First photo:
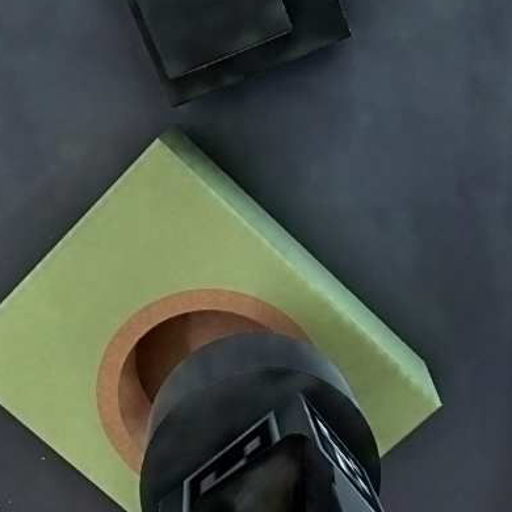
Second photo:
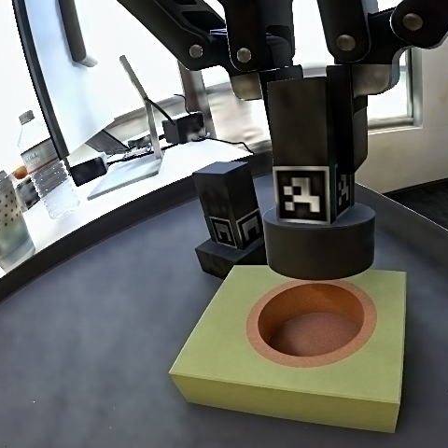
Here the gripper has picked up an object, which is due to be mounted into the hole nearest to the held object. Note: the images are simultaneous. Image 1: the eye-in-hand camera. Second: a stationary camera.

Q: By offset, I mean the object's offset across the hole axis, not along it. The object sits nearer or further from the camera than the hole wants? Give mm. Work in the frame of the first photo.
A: Nearer, 7 mm.
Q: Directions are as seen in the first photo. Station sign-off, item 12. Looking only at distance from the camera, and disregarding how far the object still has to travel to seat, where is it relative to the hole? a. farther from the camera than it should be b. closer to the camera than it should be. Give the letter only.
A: b
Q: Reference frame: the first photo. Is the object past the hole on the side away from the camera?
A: No
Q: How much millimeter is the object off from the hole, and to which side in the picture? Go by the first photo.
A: 10 mm to the right
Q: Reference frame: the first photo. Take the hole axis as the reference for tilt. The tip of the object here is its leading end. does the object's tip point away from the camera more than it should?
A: yes
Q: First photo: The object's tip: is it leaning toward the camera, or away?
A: away
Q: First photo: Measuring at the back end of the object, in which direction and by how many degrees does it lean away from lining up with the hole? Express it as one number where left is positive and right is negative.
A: -7°
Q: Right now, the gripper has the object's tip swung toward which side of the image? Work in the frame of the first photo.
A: Left
